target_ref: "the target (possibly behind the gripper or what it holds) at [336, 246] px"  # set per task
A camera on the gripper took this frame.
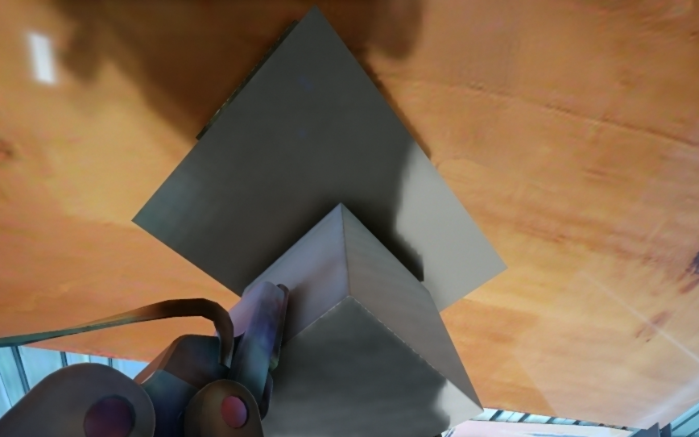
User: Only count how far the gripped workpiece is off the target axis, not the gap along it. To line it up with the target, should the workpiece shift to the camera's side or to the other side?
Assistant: the camera's side

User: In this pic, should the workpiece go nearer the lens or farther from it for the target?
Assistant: Nearer

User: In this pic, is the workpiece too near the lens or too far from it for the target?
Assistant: Too far

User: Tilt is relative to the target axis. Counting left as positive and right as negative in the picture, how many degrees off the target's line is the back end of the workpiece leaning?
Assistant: 3°
